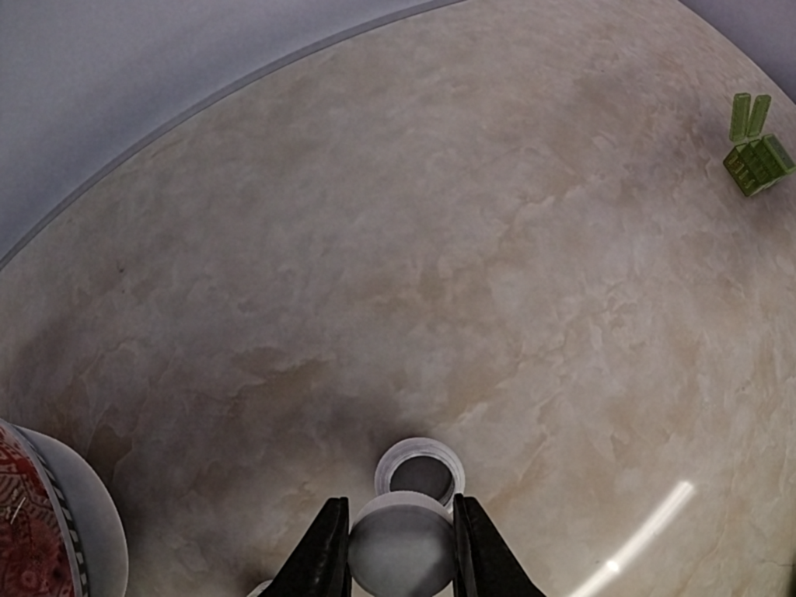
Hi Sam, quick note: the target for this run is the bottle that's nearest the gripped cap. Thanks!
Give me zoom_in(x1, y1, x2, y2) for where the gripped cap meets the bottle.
zoom_in(280, 367, 510, 597)
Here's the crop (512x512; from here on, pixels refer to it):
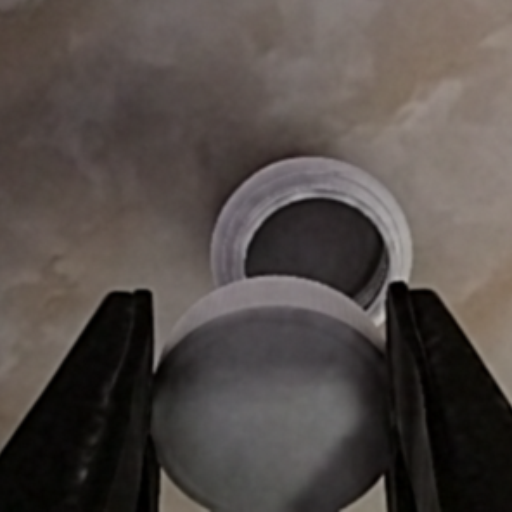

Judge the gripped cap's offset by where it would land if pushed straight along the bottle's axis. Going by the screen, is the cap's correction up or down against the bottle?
The correction is up on the screen.

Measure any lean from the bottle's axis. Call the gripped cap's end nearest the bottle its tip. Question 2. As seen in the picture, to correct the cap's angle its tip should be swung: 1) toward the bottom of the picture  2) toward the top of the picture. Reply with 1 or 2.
1

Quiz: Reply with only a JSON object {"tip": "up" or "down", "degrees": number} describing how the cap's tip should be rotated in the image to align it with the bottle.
{"tip": "down", "degrees": 7}

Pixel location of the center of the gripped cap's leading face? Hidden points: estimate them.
[275, 383]

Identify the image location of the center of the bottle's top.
[317, 268]

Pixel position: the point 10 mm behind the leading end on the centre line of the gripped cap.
[275, 414]

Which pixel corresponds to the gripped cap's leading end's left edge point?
[158, 380]

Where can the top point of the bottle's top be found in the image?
[317, 188]

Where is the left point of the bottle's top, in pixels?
[234, 268]

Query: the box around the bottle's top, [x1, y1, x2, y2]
[235, 188, 397, 344]

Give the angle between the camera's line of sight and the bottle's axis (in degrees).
8

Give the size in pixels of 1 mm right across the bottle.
6.7

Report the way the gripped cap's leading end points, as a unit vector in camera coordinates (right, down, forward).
[0.02, 0.22, 0.98]

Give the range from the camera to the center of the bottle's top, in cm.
13.8 cm

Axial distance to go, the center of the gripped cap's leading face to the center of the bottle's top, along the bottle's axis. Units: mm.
Hard to tell from nearly end-on: about 20 to 35 mm. A look from the side would settle it.

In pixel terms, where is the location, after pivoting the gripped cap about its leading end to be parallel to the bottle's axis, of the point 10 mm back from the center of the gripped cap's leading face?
[275, 404]

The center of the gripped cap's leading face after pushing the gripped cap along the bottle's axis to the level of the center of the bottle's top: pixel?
[274, 343]
